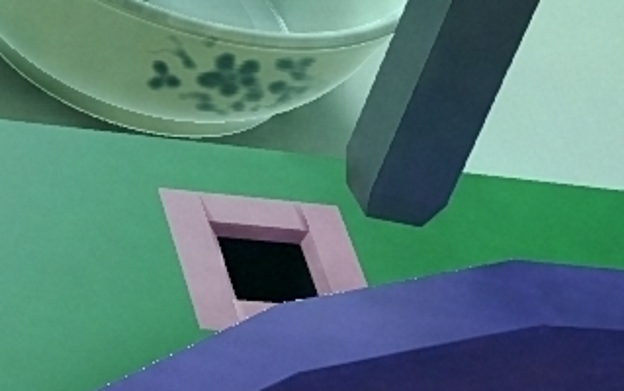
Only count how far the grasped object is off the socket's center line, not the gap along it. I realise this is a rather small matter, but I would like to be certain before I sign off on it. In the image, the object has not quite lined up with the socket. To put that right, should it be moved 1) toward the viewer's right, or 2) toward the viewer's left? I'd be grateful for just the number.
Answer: 2

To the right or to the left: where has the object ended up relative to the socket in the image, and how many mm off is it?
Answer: To the right, 9.1 mm

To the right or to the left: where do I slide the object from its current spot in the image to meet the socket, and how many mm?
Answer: To the left, 9.1 mm

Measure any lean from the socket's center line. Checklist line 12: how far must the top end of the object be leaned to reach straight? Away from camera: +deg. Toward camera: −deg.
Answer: -12°
